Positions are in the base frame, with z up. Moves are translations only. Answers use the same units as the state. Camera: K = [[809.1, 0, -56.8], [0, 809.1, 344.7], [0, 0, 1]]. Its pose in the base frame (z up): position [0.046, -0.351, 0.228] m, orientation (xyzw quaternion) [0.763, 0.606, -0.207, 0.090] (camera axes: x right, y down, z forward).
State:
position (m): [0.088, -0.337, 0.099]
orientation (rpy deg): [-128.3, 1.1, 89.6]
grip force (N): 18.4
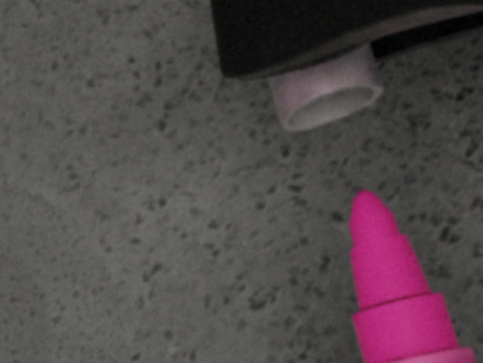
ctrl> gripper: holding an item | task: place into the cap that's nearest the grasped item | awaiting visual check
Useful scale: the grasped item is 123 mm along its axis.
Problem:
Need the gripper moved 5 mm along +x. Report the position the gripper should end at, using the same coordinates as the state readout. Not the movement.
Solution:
[0.093, -0.337, 0.099]
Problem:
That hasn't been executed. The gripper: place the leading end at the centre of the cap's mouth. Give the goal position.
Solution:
[0.072, -0.337, 0.092]
